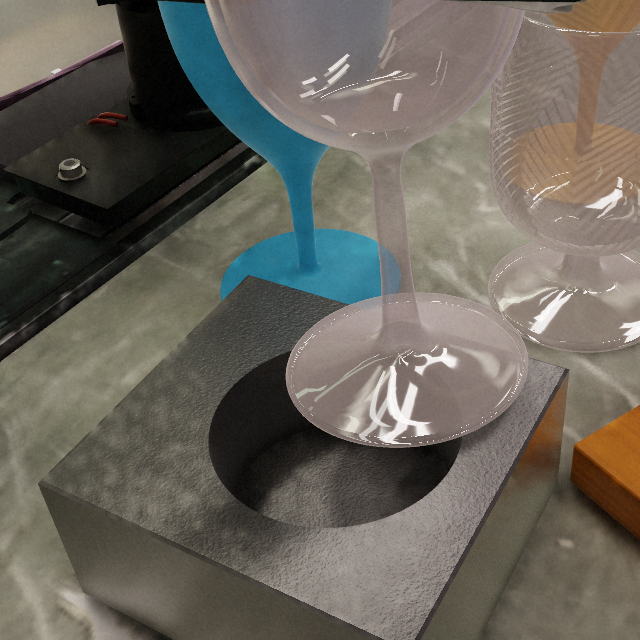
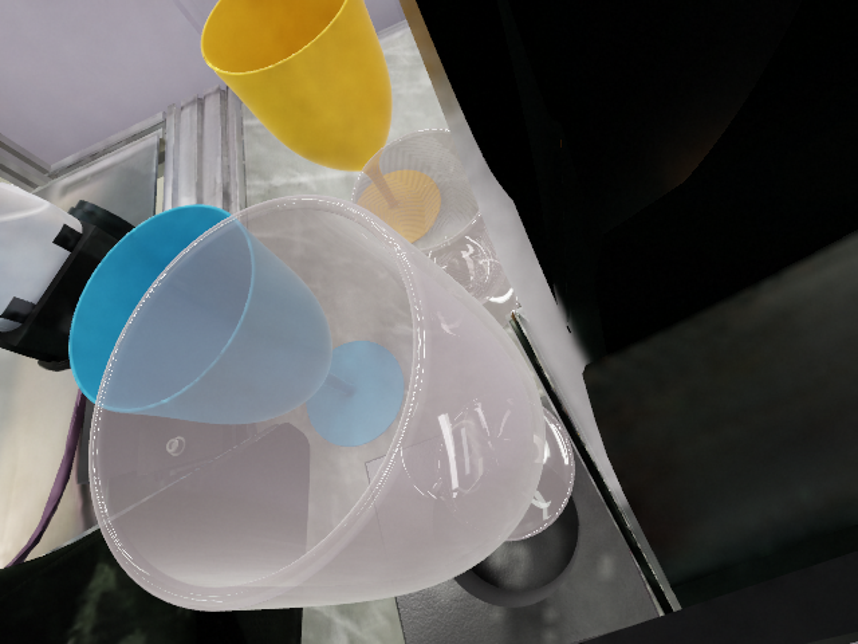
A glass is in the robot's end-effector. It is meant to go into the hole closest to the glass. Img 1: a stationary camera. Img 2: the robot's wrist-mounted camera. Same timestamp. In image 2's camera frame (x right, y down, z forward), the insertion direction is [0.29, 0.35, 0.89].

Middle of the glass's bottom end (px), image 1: (405, 367)
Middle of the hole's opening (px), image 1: (334, 425)
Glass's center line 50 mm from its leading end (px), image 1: (390, 211)
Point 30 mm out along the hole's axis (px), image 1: (325, 342)
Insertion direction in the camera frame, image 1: [0.09, 0.77, 0.63]
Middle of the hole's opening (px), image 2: (502, 521)
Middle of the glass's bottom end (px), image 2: (501, 462)
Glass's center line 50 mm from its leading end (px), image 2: (472, 452)
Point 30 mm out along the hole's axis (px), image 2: (492, 526)
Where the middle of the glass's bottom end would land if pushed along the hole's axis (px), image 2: (502, 463)
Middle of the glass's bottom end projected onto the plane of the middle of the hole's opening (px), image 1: (406, 379)
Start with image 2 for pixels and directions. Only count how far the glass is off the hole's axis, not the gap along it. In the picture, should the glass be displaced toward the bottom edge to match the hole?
Yes
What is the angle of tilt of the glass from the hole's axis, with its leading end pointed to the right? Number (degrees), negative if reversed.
5
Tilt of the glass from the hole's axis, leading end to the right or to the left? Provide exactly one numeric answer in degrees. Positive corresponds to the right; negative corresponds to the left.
5
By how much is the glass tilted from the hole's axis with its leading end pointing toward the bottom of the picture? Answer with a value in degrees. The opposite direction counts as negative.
1
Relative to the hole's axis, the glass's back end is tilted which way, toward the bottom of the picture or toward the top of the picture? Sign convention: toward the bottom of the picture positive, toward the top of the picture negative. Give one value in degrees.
-1
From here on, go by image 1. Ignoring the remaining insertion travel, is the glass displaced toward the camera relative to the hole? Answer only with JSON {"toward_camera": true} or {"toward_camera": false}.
{"toward_camera": false}
